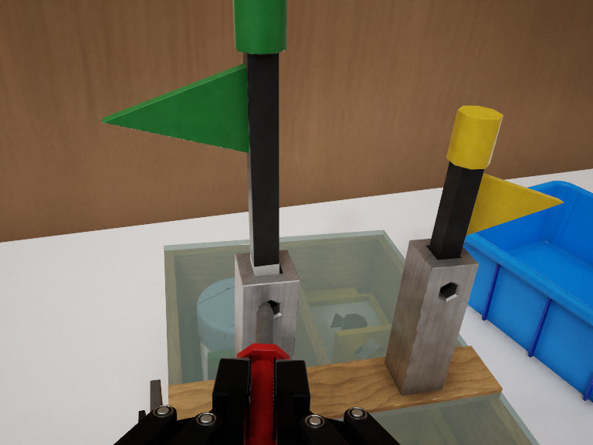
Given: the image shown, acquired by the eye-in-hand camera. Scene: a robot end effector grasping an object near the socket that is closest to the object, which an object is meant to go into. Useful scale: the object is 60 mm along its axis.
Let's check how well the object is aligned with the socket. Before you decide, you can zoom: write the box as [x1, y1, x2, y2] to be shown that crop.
[210, 260, 310, 360]
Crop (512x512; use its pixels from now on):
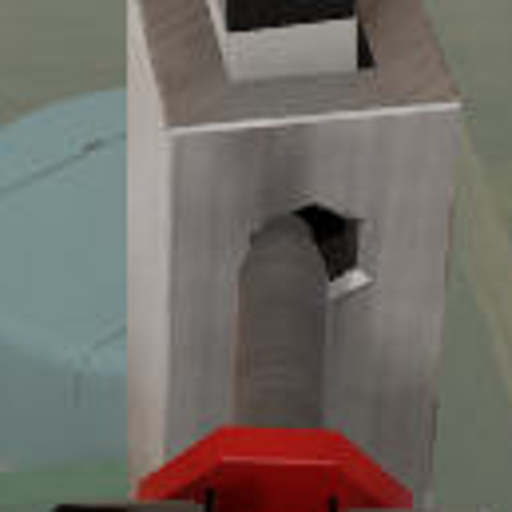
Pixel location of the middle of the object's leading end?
[284, 230]
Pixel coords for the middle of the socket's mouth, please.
[310, 257]
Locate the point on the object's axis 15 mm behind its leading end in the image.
[278, 384]
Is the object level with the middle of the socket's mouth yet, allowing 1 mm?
yes
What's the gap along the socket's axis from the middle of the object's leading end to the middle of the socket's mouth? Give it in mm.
1 mm
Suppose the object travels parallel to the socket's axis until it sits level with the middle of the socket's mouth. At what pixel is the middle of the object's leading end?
[282, 222]
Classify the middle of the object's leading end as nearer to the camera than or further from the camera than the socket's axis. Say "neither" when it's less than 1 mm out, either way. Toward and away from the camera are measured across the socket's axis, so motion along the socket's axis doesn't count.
nearer
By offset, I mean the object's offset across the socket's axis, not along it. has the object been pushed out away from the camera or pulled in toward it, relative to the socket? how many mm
pulled in toward the camera, 4 mm
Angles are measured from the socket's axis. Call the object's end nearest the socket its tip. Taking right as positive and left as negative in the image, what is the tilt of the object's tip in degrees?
12°
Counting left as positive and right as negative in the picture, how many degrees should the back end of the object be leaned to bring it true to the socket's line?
-12°
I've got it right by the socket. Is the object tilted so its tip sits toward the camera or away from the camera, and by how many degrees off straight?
Tip away from the camera, 3°
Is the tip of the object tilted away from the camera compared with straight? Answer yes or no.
yes
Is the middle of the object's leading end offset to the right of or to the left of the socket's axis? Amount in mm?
1 mm left
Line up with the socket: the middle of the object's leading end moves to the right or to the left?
right
